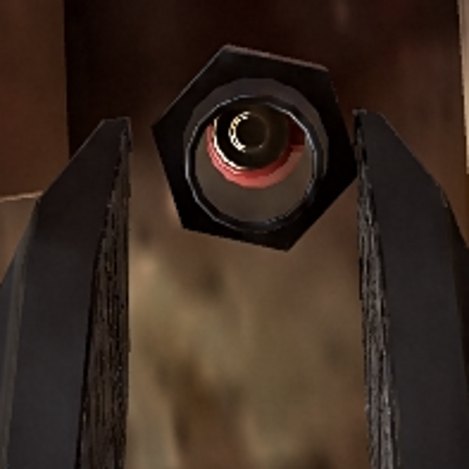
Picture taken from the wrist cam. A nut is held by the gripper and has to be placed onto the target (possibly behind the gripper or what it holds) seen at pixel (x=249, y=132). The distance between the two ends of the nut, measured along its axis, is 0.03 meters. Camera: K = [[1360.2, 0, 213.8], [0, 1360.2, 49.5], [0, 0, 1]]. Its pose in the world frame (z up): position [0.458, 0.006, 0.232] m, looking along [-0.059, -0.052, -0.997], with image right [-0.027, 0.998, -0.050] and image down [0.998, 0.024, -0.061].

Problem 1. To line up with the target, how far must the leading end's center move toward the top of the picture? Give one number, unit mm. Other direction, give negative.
+1
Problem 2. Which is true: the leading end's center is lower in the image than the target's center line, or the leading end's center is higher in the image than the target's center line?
lower
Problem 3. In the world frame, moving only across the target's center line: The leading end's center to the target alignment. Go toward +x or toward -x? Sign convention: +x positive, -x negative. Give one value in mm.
-1
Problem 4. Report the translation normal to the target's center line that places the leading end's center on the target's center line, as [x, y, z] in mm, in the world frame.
[-0.7, -1.2, 0.0]
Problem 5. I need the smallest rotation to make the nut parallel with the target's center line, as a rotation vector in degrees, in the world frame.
[1, -5, 0]
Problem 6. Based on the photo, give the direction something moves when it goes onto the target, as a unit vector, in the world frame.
[0.00, 0.00, -1.00]
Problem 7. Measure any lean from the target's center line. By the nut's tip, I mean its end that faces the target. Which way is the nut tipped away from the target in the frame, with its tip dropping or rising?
rising
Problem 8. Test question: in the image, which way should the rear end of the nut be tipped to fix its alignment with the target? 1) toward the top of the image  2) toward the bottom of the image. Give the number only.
1
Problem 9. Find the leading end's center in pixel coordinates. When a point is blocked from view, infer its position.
(255, 137)
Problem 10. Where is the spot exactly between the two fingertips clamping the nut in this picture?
(254, 102)
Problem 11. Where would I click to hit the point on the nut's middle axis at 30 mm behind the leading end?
(254, 163)
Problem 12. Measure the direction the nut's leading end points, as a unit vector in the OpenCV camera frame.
[0.04, -0.03, 1.00]
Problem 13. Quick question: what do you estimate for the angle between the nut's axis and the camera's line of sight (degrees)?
5°
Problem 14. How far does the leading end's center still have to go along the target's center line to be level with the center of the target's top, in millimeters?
Unclear when looking along the axis: probably 3 to 23 mm. A side view would settle it.
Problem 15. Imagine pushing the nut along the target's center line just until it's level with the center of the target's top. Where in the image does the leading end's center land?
(258, 137)
